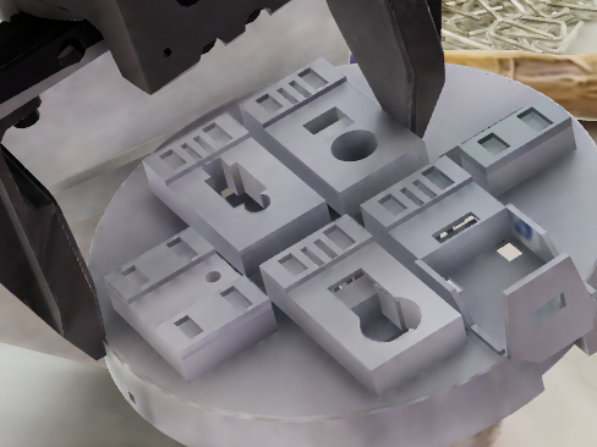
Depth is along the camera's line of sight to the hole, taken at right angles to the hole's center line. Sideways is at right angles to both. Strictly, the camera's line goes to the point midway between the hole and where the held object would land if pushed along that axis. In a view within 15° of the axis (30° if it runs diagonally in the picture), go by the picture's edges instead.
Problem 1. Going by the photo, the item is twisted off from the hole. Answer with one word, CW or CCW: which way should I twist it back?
CW
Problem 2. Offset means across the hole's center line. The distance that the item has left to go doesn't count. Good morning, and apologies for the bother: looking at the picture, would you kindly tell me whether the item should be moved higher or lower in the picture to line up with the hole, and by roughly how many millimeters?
Lower, by 10 mm
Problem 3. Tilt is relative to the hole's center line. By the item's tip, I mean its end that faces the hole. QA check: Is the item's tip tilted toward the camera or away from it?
The tip is tilted 9.5° away from the camera.
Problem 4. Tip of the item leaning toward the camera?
No
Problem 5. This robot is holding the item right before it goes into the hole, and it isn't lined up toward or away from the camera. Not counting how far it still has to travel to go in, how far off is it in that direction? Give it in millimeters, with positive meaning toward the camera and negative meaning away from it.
-4 mm
